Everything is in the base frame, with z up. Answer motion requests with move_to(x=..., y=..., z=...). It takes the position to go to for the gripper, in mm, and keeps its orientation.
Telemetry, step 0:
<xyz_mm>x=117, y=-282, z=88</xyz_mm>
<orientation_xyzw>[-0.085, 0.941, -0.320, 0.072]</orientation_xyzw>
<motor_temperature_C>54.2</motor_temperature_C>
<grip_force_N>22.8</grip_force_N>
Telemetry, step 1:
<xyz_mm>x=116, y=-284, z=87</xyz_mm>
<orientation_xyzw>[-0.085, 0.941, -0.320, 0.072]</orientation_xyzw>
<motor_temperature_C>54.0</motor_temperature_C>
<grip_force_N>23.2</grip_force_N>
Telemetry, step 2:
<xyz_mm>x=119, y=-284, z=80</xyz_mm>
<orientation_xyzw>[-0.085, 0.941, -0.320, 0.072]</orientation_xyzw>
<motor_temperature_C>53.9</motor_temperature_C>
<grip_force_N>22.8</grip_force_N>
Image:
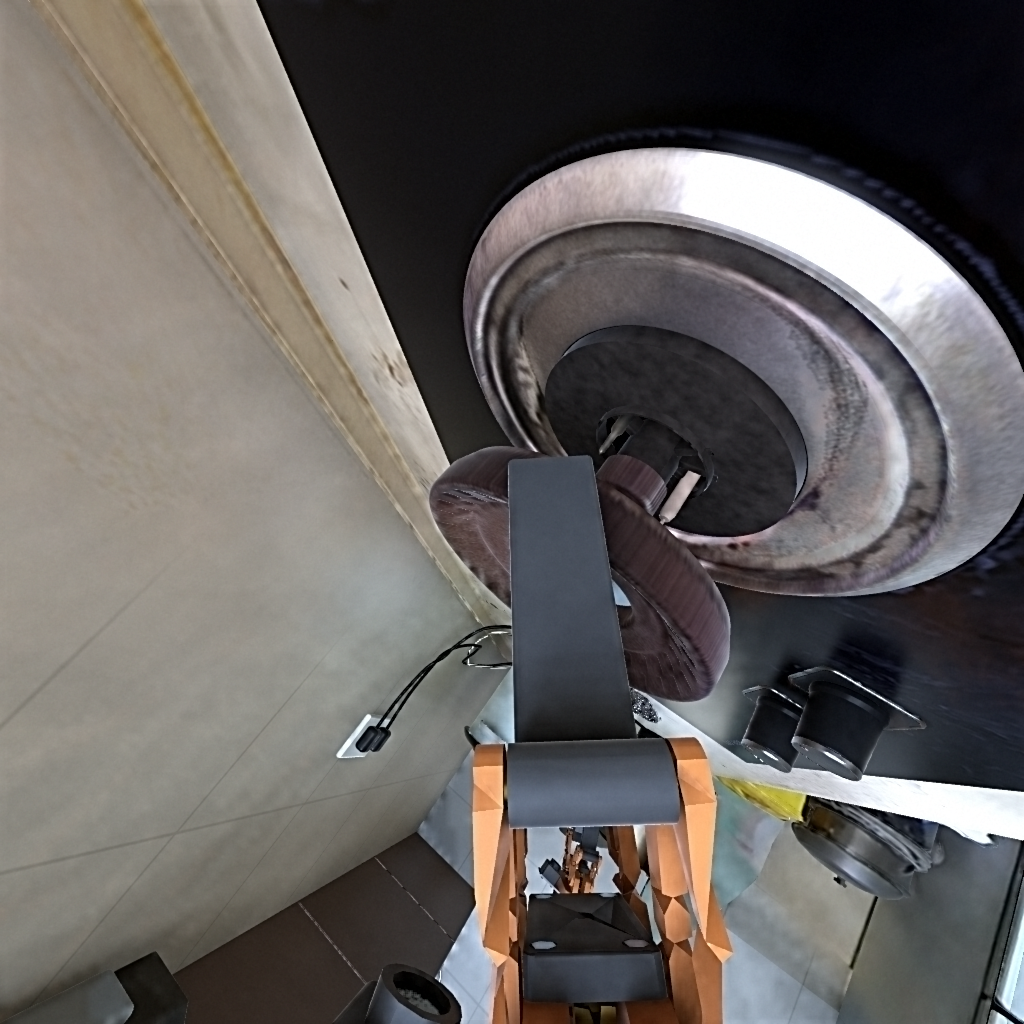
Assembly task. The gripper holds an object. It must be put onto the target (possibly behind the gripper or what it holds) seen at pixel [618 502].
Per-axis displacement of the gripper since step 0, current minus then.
x=2, y=-2, z=-8
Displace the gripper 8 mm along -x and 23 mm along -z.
move_to(x=111, y=-284, z=57)
